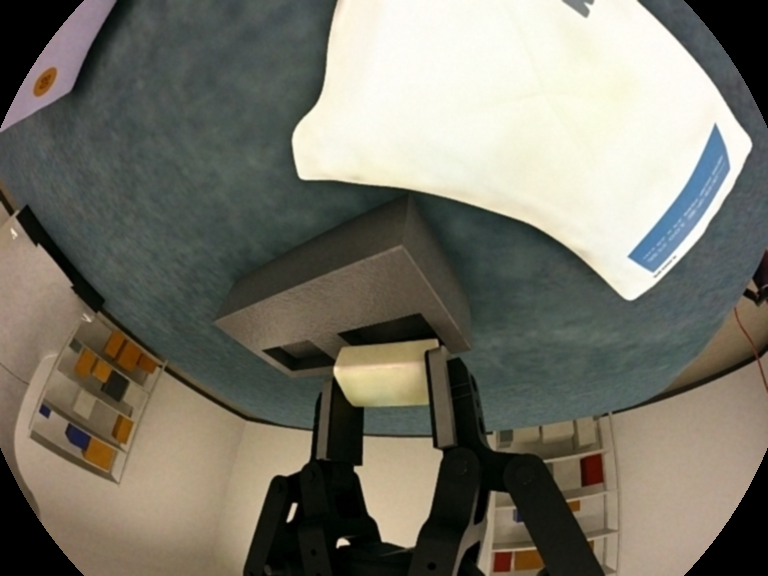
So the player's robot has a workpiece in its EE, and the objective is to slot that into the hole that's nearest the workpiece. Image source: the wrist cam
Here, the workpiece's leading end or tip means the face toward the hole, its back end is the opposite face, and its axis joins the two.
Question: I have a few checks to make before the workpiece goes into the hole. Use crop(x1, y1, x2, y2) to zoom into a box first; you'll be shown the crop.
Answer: crop(290, 240, 510, 460)
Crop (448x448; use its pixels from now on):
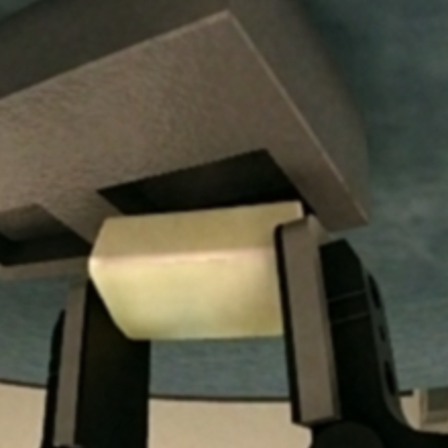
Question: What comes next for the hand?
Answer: Swing the workpiece's back end 2° to the right and 18° away from the viewer, pivoting on its leading end. Roll it 15° anticlockwise, as seen from its back end. Move the workpiece 2.9 mm to the left. Then slide it straight in.
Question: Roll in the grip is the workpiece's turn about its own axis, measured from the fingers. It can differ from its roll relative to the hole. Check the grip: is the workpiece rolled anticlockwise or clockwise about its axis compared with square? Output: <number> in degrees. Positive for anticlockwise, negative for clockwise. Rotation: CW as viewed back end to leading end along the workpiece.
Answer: -15
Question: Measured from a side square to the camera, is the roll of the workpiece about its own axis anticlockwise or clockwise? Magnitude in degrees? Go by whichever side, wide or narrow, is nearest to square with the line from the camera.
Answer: anticlockwise, 20°
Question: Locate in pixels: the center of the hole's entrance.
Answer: [205, 204]
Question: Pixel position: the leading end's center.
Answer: [212, 248]
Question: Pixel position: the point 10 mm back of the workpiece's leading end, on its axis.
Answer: [206, 282]
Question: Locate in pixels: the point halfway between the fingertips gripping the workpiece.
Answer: [204, 292]
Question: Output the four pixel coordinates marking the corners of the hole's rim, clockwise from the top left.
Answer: [94, 190], [265, 148], [317, 215], [160, 244]
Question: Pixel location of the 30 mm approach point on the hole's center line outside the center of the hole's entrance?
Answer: [188, 328]
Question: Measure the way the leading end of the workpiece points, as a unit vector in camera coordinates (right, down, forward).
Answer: [0.15, -0.50, 0.85]
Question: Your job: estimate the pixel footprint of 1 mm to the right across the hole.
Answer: 4.4
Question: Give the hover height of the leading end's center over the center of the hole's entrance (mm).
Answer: 11.3 mm
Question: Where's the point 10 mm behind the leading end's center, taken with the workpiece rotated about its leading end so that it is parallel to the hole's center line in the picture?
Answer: [207, 290]
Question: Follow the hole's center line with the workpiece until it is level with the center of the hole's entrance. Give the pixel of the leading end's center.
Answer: [218, 204]
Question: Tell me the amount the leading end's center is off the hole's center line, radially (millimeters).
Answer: 2.9 mm
